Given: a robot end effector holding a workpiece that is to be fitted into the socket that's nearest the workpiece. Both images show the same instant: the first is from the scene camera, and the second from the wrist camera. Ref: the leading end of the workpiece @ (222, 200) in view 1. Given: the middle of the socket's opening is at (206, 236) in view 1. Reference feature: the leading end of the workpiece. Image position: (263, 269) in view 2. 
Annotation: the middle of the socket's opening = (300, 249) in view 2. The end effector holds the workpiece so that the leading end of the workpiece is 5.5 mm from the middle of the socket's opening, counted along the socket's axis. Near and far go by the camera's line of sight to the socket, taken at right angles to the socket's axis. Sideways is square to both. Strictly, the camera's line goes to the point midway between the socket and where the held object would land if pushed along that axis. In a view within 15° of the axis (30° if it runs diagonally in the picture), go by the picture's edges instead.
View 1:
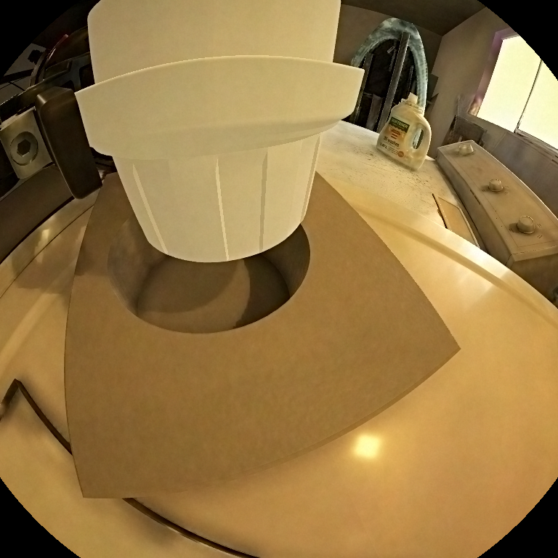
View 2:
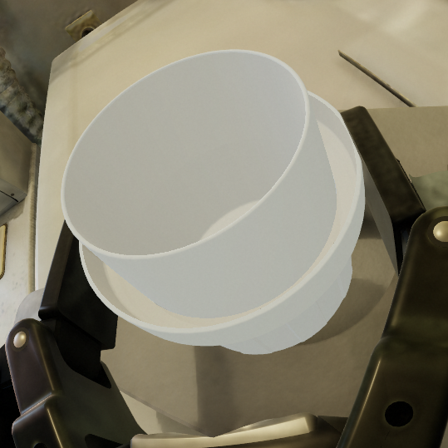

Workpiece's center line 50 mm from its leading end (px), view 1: (213, 49)
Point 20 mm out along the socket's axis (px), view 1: (203, 181)
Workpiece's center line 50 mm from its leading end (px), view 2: (200, 177)
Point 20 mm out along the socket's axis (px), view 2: (279, 219)
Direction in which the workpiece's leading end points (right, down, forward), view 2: [0.32, 0.67, 0.67]
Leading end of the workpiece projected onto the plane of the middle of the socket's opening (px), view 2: (269, 275)
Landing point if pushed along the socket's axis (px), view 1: (222, 213)
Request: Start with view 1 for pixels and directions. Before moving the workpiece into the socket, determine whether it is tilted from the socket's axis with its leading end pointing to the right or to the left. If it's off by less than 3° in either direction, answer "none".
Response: Right
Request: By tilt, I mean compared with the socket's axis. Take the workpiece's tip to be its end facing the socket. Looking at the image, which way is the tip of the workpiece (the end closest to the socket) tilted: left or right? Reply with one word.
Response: right
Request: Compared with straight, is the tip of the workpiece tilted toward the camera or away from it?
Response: The tip is tilted 2° away from the camera.
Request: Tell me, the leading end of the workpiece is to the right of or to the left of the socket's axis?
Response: Right
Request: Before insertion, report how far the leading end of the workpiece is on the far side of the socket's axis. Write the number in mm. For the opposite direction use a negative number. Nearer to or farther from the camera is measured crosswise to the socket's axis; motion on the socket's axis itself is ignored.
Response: +12.4
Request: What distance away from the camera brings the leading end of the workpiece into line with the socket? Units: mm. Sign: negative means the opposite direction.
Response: -12.4
